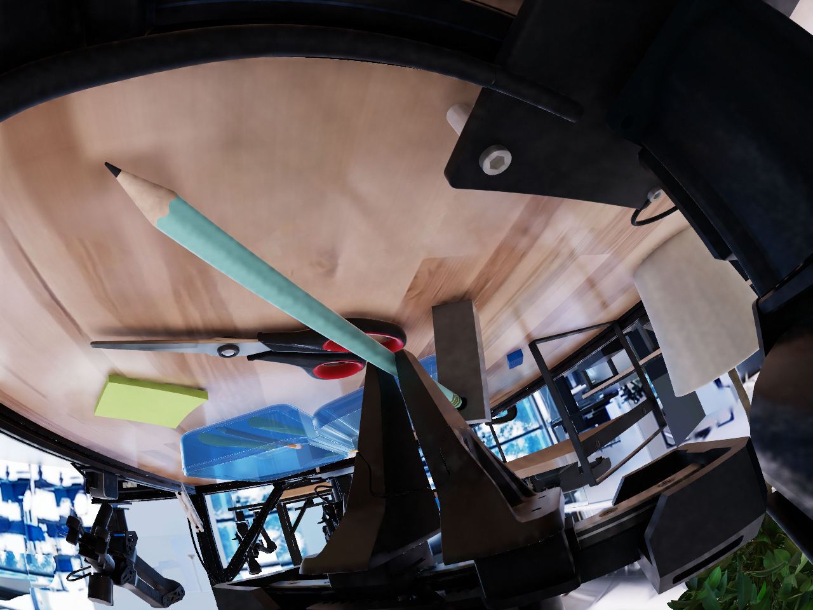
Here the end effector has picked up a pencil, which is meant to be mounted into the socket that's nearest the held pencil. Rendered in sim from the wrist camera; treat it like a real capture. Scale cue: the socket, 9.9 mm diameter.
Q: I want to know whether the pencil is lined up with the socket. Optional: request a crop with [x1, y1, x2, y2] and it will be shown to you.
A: [420, 360, 520, 460]
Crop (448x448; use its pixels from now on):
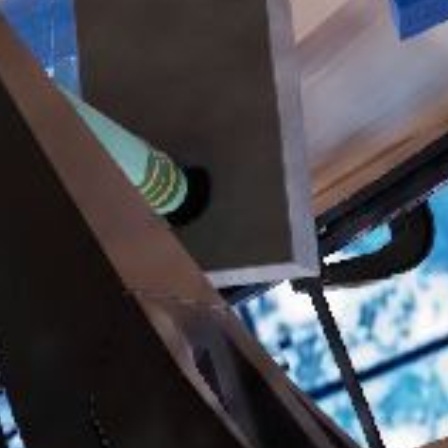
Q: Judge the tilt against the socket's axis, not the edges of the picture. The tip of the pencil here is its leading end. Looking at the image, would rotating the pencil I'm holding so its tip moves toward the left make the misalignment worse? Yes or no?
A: No
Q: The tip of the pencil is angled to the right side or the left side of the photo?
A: It is angled to the right side.
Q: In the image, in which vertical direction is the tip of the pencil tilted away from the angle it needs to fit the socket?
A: Down
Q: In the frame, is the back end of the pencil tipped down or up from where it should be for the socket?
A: up
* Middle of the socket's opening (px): (173, 189)
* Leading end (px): (165, 189)
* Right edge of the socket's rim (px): (211, 186)
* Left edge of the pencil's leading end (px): (141, 191)
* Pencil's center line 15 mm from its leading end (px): (130, 168)
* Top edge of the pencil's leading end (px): (165, 165)
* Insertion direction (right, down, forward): [0.32, 0.36, 0.88]
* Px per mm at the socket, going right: 7.7
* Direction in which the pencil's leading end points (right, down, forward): [0.41, 0.41, 0.81]
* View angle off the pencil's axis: 19°
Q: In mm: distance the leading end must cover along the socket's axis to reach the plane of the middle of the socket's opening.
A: Can't tell exactly when looking along the axis: probably 0 to 11 mm. A side view would help.
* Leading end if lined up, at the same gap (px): (170, 187)
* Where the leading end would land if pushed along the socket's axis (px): (167, 190)
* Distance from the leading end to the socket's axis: 0.7 mm
